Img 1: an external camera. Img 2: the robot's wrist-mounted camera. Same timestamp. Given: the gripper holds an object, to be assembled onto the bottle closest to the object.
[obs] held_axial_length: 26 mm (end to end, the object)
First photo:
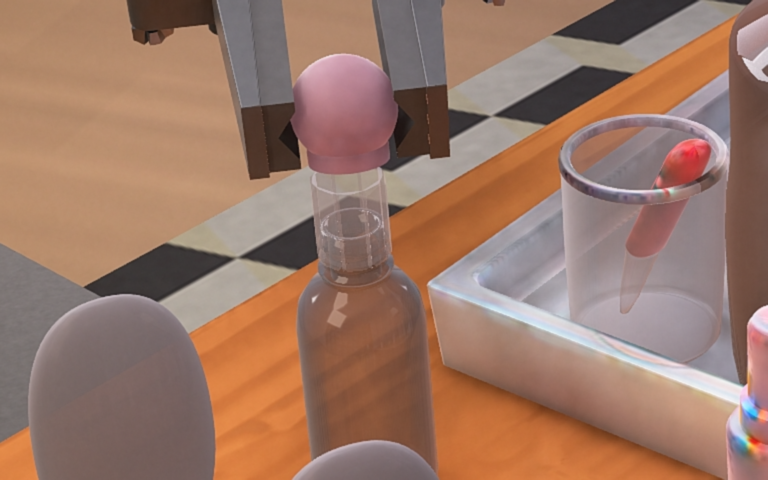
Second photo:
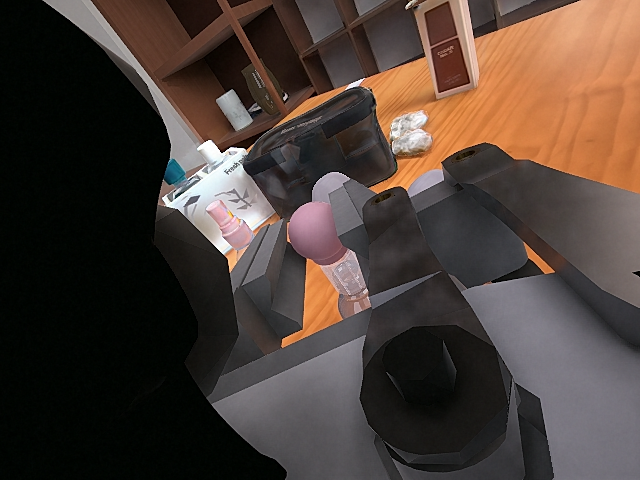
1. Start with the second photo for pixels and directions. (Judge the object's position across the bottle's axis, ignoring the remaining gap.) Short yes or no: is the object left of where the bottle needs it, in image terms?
Yes
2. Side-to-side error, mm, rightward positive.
-1 mm
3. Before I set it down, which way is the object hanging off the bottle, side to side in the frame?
Left
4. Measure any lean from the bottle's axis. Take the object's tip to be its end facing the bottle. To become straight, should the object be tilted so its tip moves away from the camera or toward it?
It should be tilted so its tip moves toward the camera.
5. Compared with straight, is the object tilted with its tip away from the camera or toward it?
It's tilted with its tip away from the camera.
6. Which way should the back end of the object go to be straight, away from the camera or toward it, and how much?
Away from the camera, 10 degrees.
